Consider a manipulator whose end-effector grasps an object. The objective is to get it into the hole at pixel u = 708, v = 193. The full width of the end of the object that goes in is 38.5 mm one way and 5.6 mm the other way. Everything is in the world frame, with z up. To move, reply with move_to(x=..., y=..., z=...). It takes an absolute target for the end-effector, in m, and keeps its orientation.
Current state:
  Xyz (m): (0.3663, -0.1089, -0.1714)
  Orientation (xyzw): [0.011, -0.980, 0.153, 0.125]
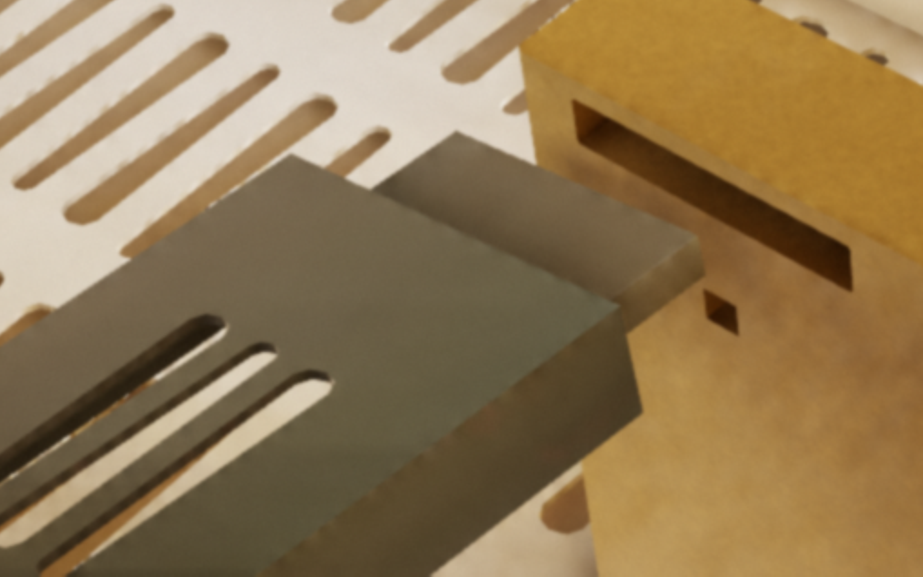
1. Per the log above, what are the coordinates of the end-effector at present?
(0.3663, -0.1089, -0.1714)
